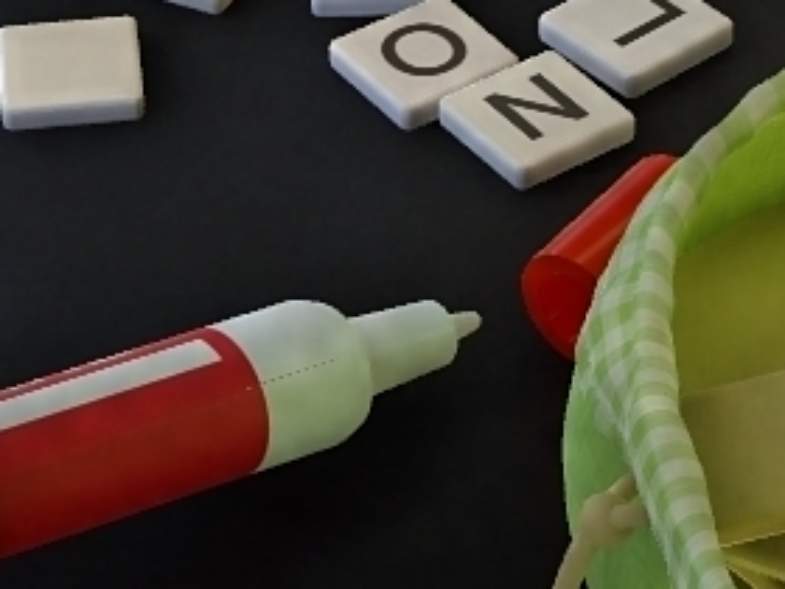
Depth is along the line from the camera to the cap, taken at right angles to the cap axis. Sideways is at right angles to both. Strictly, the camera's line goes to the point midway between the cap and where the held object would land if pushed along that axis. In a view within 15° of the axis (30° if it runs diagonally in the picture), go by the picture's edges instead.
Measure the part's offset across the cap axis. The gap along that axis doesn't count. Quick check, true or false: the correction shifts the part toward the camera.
True

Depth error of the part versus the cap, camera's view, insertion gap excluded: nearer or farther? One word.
farther

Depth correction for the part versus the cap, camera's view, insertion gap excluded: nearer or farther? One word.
nearer

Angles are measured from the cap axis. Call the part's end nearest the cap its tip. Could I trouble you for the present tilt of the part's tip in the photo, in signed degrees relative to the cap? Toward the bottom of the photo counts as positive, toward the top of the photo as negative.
+16°

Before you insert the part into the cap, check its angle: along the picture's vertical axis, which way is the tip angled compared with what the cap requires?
Down

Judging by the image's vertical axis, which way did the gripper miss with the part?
Up

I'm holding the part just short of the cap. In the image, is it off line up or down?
up

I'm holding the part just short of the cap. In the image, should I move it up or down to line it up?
down
